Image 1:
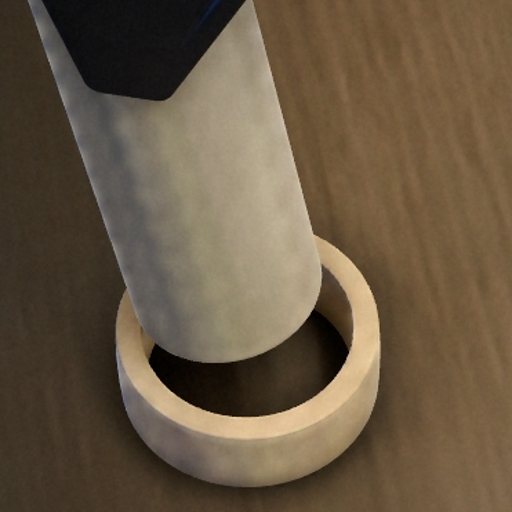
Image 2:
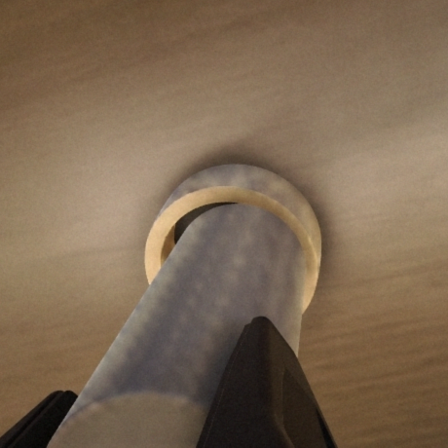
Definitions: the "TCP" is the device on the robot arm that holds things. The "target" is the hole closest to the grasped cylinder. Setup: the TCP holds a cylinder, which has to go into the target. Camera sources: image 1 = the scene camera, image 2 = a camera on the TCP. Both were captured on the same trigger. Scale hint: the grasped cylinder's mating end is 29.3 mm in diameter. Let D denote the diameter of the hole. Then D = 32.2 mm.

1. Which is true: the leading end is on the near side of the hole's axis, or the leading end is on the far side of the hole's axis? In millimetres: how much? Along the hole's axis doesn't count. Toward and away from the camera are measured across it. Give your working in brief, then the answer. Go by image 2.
Image 2: leading end at (240, 266), hole at (229, 268)
Image 1: leading end at (228, 287), hole at (247, 326)
Let g be the gap along the axis, d the offset away from image 2's camera, and s the offset to the right in image 2
s ≈ 2.2 mm
In image 2 it looks -1.1 mm out along the axis: 0.48 g + 0.88 d - 0.01 s = -1.1
In image 1 it looks 6.1 mm out along the axis: 0.55 g - 0.38 d + 0.74 s = 6.1
Solving: g = 5.3 mm, d = -4.1 mm
=> 4.1 mm to the near side

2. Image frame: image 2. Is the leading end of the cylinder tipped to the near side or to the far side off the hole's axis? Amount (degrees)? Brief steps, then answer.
If it were straight, the cylinder would be seen about 28° from end-on
It's seen about 20° from end-on
Its rear end leans 28 - 20 = 8° to the near side, so its leading end points to the far side
=> 8° to the far side
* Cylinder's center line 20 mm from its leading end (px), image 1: (204, 206)
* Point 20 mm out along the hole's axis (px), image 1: (243, 251)
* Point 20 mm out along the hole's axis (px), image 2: (214, 311)
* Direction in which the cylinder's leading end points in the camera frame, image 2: [0.14, -0.20, 0.97]
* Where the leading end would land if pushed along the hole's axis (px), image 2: (243, 256)
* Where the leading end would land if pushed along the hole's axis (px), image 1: (229, 306)
